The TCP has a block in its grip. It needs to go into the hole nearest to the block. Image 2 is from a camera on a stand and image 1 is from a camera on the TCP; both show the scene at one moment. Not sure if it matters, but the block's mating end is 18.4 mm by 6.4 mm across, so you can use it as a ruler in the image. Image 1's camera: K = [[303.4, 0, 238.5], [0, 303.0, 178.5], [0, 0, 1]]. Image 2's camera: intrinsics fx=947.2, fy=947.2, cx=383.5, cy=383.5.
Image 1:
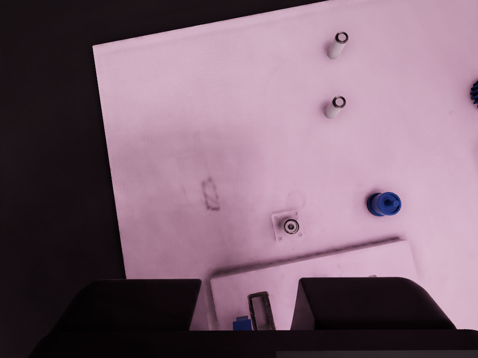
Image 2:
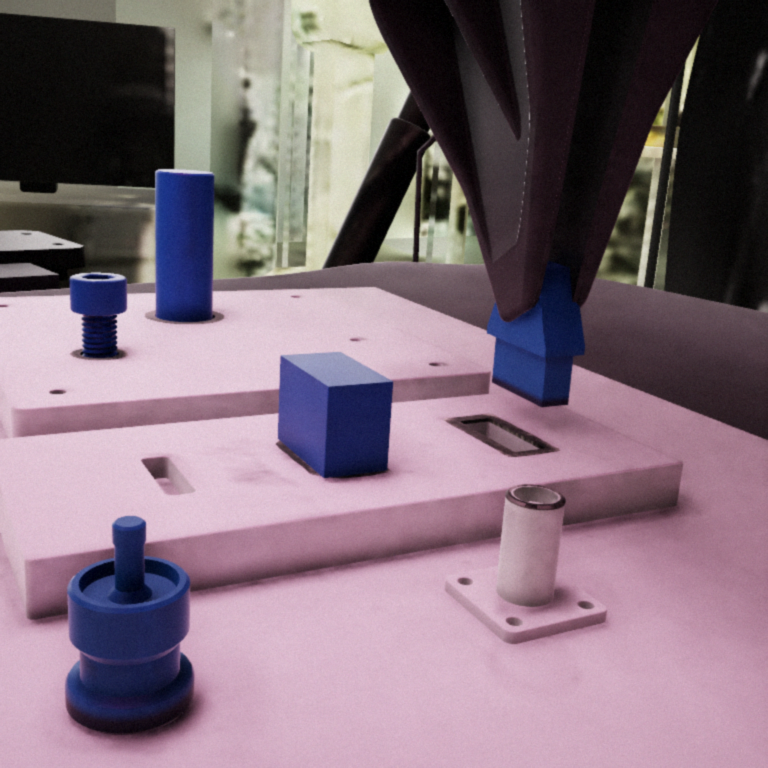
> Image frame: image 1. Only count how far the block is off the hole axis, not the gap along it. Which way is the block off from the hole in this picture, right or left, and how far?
Left, 10 mm
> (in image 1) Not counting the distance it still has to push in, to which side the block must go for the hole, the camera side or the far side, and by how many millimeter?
To the camera side, 8 mm.
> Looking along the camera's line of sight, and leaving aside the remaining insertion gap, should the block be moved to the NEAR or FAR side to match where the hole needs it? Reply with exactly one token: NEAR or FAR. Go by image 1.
NEAR
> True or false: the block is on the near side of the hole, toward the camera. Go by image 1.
False
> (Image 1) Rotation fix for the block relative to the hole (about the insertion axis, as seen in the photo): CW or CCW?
CCW
